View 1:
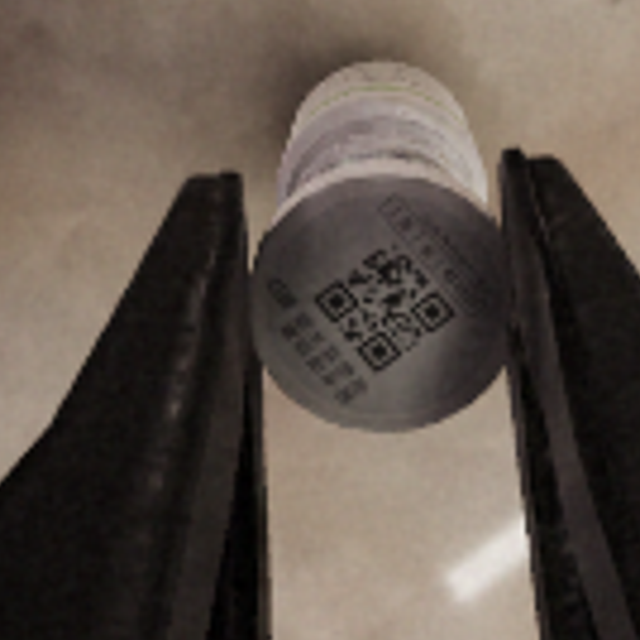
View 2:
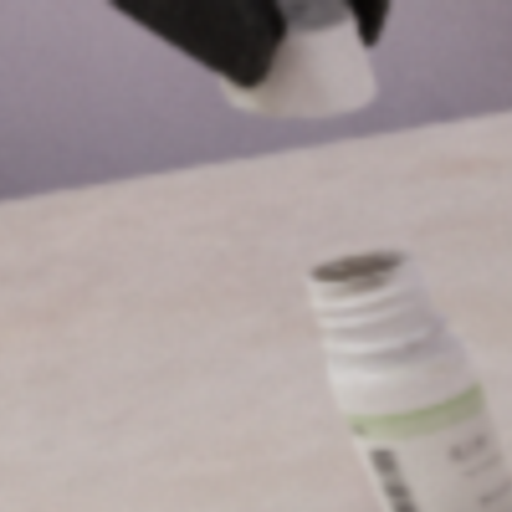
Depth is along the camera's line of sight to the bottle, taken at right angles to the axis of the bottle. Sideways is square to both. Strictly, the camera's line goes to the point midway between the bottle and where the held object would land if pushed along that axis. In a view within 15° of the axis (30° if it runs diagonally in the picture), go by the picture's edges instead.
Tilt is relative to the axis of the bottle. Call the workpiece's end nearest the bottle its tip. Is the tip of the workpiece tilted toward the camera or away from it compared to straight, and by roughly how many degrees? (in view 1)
Away from the camera, 10.4°
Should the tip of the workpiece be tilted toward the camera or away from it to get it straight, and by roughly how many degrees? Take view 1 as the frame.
Toward the camera, 10.4°
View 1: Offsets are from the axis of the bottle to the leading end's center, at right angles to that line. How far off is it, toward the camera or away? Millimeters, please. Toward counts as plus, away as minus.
+3.1 mm
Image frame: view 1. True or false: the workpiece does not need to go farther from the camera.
False
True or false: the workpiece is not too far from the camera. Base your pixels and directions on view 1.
True
